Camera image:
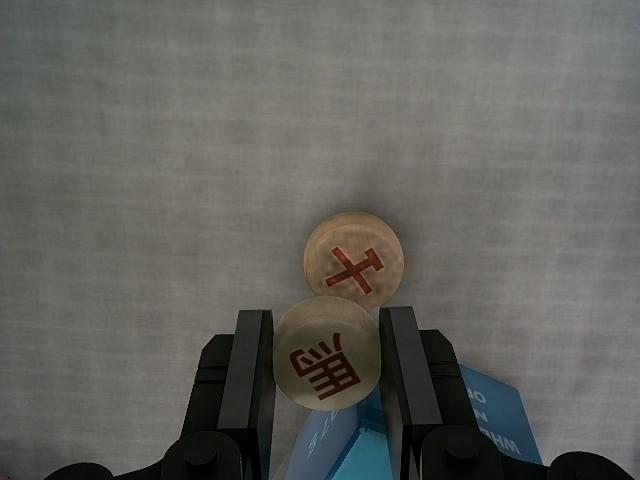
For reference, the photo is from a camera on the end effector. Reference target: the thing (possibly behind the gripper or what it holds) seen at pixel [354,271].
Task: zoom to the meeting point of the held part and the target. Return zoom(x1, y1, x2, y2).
zoom(200, 180, 490, 470)
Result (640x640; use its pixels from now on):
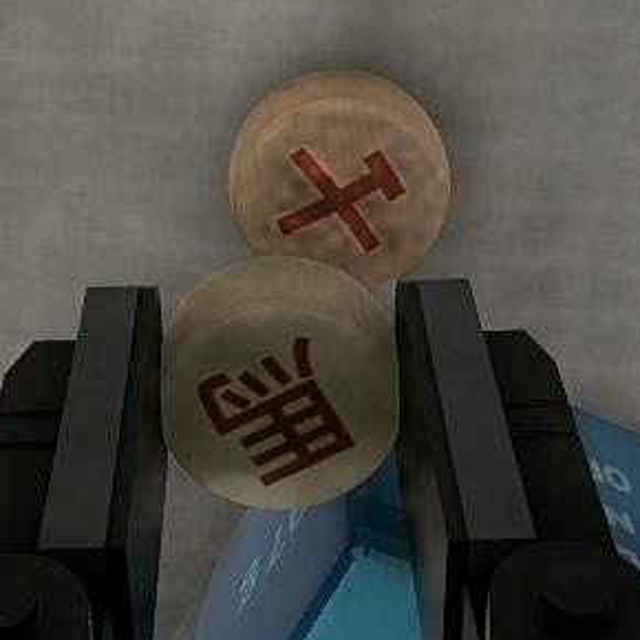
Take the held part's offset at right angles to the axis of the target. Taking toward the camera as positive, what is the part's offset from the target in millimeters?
-9.6 mm
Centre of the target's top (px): [341, 201]
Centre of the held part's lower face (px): [278, 355]
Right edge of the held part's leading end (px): [395, 346]
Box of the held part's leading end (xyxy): [162, 251, 395, 451]
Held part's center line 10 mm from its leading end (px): [280, 409]
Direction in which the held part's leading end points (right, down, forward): [-0.01, -0.39, 0.92]
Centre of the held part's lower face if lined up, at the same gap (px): [349, 268]
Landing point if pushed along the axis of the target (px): [276, 281]
